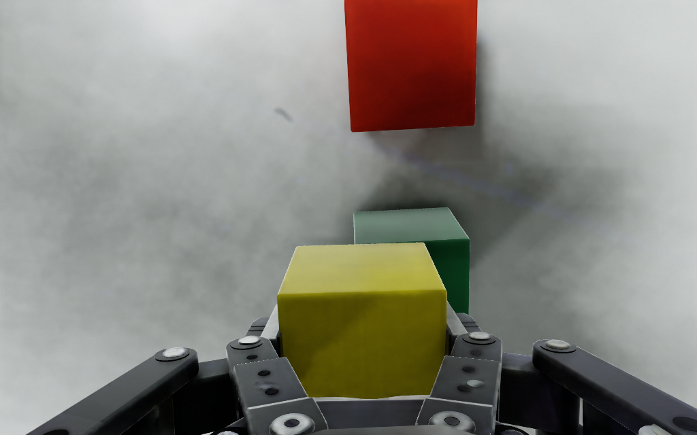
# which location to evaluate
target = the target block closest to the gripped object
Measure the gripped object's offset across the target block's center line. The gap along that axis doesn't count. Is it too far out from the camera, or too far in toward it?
Too far in toward the camera, 10.7 mm.

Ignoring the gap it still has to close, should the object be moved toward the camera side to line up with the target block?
No

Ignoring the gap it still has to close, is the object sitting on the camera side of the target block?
Yes

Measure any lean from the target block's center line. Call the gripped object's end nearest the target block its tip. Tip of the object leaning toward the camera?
No

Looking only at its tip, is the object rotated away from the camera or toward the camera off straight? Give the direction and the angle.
Away from the camera, 4°

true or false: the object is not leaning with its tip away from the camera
false

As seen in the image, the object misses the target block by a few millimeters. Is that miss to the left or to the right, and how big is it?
To the left, 21.7 mm
